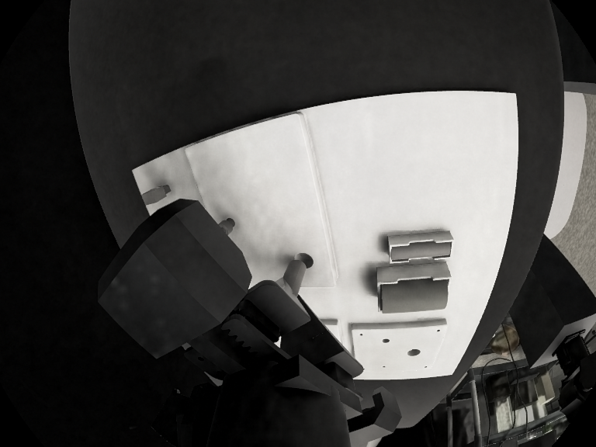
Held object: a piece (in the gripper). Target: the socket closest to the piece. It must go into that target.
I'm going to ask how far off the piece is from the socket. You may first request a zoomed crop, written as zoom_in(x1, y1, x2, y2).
zoom_in(260, 200, 360, 300)
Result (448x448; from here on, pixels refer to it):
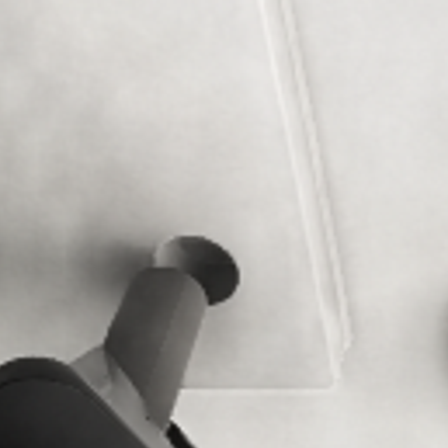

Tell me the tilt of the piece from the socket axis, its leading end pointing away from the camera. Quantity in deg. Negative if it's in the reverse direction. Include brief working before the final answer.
Leading end at (167, 297)
20 mm back along its center line: (141, 366)
If it were straight, that would be at (138, 365)
The difference has a component of 0.6 px nearer to the camera
At about 3.81 px/mm, that's 0.6 / 3.81 = 0.2 mm
Its rear end leans asin(0.2 / 20) = 1° that way, so its leading end points further from the camera
Answer: 1

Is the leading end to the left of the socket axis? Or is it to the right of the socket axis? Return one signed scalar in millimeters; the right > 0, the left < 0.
-3.2

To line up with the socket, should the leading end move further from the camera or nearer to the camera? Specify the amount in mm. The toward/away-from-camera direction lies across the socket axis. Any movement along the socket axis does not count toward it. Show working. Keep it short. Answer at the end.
Leading end at (167, 297), socket at (196, 271)
Gap along the axis ≈ 4.3 mm
Pushed straight in, it lands at (173, 283)
Its miss has a component of 19.7 px further from the camera
Scale that way ≈ 3.85 px/mm
Offset = 19.7 / 3.85 = 5.1 mm
Answer: Nearer, 5.1 mm

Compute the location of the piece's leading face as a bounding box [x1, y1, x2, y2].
[128, 264, 207, 328]

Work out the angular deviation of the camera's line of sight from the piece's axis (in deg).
42 degrees

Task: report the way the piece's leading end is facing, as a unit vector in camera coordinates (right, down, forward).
[0.24, -0.48, 0.85]

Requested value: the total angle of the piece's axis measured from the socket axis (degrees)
2 degrees
